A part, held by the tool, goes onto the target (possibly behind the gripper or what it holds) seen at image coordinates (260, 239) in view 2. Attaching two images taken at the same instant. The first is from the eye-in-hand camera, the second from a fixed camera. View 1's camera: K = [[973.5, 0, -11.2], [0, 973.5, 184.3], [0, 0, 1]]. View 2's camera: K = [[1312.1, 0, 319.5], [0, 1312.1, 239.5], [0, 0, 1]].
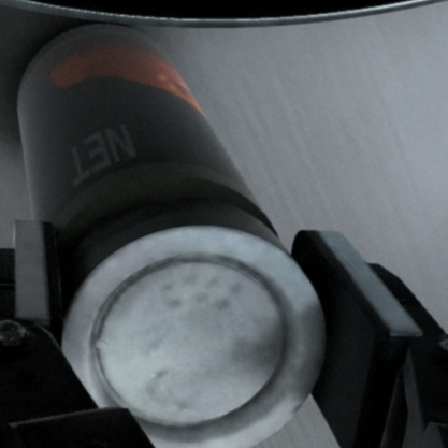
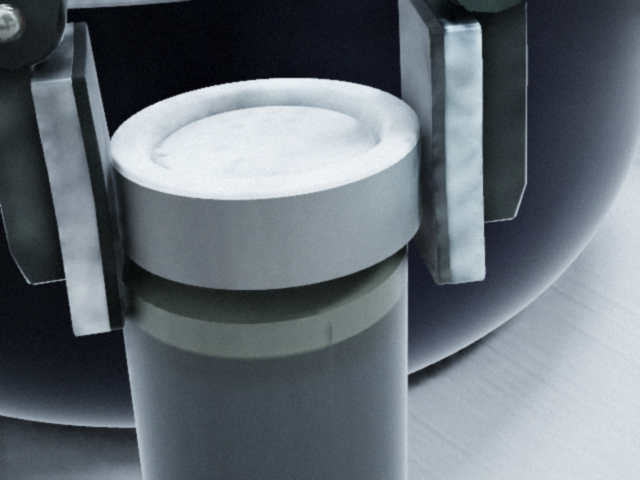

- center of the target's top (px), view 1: (163, 285)
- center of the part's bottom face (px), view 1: (176, 312)
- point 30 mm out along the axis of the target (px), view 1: (201, 398)
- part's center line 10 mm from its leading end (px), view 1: (188, 342)
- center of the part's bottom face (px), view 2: (271, 218)
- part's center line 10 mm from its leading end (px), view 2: (265, 149)
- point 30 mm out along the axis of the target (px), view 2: (244, 36)
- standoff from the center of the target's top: 4.5 mm
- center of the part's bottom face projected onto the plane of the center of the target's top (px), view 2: (273, 247)
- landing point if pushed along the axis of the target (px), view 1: (171, 297)
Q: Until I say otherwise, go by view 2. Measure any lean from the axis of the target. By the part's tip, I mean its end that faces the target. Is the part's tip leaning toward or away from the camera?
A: It's leaning toward the camera.
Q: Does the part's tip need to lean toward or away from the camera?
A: It needs to lean away from the camera.
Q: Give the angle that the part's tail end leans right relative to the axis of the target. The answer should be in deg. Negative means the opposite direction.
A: -1
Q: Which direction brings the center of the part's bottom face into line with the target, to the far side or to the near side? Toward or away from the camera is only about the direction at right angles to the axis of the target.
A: far side
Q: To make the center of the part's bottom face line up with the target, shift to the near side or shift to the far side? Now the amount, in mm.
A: far side, 2.2 mm
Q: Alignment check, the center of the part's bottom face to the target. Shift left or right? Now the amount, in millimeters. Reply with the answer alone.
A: left, 1.6 mm
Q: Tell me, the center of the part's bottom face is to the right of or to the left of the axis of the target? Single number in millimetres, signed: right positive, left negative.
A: 1.6
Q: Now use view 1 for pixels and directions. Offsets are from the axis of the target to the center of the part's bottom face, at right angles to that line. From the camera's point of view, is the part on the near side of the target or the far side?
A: The far side.
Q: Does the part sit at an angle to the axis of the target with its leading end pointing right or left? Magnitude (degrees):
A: left, 2°
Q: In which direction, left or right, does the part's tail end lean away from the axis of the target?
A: right
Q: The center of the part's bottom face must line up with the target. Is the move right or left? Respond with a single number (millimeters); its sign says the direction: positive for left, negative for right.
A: 0.5
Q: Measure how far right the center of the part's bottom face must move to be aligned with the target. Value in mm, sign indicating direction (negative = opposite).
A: -0.5
